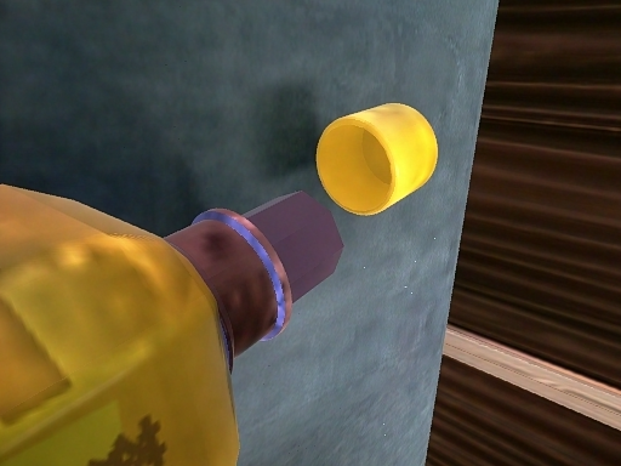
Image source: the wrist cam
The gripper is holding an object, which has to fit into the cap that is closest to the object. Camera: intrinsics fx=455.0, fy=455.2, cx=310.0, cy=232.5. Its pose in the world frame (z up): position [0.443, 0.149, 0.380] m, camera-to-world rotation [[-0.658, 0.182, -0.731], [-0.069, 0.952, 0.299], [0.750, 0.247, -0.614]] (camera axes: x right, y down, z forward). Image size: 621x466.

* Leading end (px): x=306, y=234
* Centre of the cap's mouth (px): x=352, y=168
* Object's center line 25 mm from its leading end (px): x=233, y=277
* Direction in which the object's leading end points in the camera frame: [0.64, -0.38, 0.67]
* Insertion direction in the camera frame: [0.66, -0.37, 0.66]
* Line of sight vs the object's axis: 49 deg
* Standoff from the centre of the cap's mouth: 24.8 mm
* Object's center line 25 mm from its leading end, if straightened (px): x=231, y=275
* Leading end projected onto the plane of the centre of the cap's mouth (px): x=362, y=203
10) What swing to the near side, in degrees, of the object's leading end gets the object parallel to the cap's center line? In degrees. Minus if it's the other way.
1
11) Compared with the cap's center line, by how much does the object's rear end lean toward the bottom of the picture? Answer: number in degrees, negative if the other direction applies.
1
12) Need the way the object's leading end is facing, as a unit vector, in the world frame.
[-0.98, -0.21, -0.02]
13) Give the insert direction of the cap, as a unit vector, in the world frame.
[-0.98, -0.20, 0.00]
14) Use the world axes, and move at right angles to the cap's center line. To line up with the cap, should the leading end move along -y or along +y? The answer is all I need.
-y
